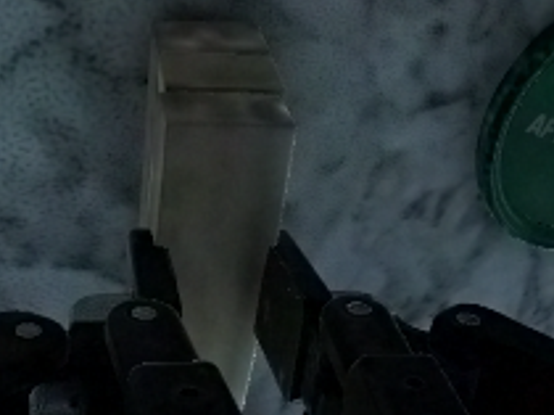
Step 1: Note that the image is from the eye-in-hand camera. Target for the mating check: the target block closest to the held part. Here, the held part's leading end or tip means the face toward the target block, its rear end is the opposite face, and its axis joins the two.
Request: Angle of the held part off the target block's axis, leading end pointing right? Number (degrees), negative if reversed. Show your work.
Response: Leading end at [201, 249]
10 mm back along its center line: [207, 276]
If it were straight, that would be at [207, 281]
The difference has a component of 1.4 px right
At about 4.72 px/mm, that's 1.4 / 4.72 = 0.3 mm
Its rear end leans asin(0.3 / 10) = 2° that way, so its leading end points left
So: -2
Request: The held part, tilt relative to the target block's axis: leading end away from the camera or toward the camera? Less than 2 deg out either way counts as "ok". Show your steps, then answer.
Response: Leading end at [201, 249]
10 mm back along its center line: [207, 276]
If it were straight, that would be at [207, 281]
The difference has a component of 4.4 px toward the camera
At about 3.31 px/mm, that's 4.4 / 3.31 = 1.3 mm
Its rear end leans asin(1.3 / 10) = 7° that way, so its leading end points away from the camera
So: away
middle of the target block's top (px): [207, 232]
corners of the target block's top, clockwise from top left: [163, 86], [289, 86], [239, 341], [141, 344]
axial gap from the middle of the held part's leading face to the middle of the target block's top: 5.2 mm
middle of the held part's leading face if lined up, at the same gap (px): [211, 247]
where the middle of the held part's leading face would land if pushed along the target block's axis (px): [198, 233]
